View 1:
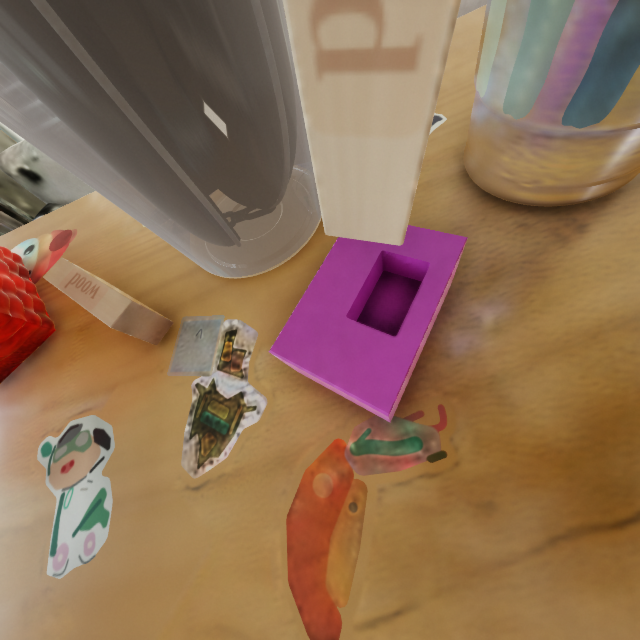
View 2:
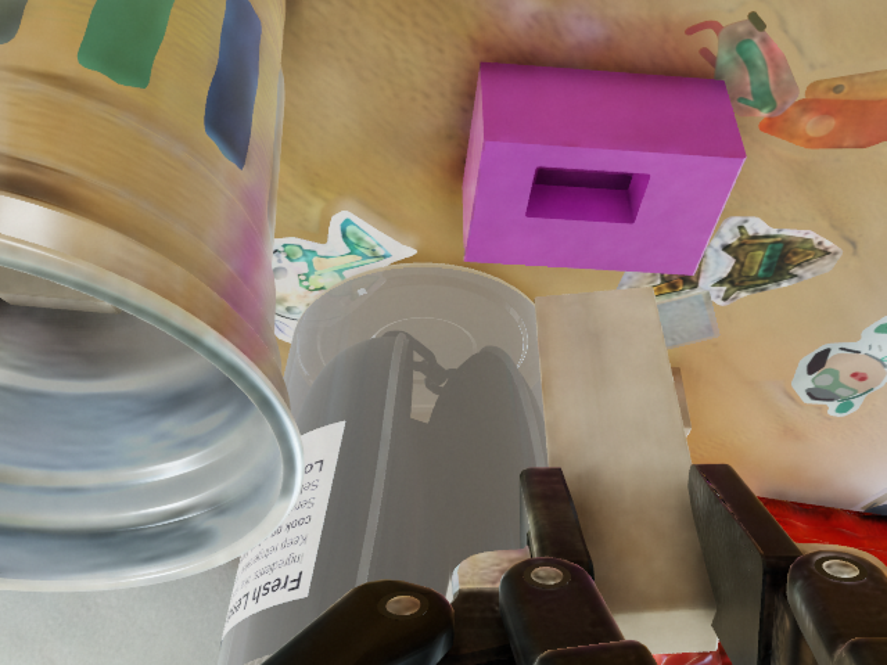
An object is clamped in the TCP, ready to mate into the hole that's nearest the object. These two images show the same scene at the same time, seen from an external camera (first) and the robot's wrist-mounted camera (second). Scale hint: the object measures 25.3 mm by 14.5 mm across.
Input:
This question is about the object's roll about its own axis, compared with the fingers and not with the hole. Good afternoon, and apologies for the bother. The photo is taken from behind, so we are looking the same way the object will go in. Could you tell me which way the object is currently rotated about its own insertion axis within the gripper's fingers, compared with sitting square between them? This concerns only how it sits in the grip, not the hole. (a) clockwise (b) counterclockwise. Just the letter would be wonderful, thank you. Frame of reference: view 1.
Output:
b
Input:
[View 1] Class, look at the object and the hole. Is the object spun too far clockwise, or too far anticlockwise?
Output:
anticlockwise
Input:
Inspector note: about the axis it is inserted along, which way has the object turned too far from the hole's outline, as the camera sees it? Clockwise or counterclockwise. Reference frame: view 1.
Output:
counterclockwise
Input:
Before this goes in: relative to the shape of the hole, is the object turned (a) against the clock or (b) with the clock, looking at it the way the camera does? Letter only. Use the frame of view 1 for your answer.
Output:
a
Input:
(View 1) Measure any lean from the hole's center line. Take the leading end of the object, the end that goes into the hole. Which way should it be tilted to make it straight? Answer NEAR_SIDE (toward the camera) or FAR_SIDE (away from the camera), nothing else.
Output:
NEAR_SIDE
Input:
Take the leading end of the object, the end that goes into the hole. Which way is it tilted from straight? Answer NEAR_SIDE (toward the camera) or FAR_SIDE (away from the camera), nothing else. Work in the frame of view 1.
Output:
FAR_SIDE
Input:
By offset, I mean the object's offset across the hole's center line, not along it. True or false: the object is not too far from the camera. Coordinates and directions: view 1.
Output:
False
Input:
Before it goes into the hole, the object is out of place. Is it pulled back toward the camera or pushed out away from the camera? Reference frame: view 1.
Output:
Pushed out
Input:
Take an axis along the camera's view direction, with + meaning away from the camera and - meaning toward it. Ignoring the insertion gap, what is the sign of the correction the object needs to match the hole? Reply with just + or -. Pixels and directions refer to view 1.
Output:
-
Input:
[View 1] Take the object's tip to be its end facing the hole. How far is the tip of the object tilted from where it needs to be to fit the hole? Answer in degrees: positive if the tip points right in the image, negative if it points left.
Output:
-6.9°
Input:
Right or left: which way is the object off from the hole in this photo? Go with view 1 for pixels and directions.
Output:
It's off to the left.
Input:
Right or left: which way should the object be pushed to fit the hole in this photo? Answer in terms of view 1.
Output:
It should be pushed to the right.
